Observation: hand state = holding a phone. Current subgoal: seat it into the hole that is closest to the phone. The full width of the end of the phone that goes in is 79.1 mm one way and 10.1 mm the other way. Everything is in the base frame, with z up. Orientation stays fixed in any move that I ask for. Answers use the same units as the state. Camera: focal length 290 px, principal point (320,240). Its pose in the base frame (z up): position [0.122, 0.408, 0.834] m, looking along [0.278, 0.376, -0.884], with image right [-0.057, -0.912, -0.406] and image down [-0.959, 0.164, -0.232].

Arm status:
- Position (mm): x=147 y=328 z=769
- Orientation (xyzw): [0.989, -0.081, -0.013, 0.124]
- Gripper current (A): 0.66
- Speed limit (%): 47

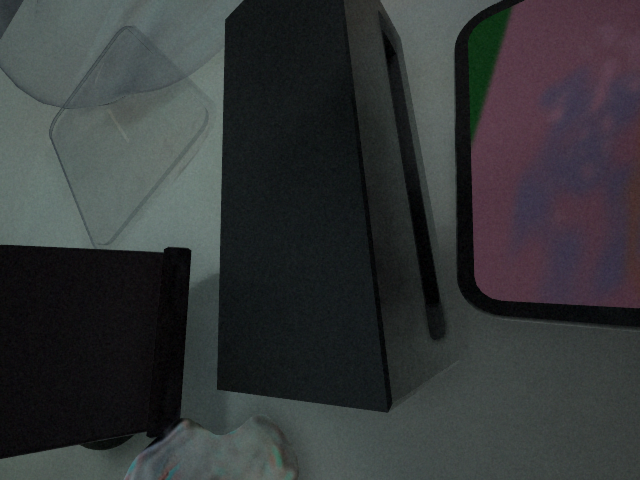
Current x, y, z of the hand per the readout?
x=147 y=328 z=769
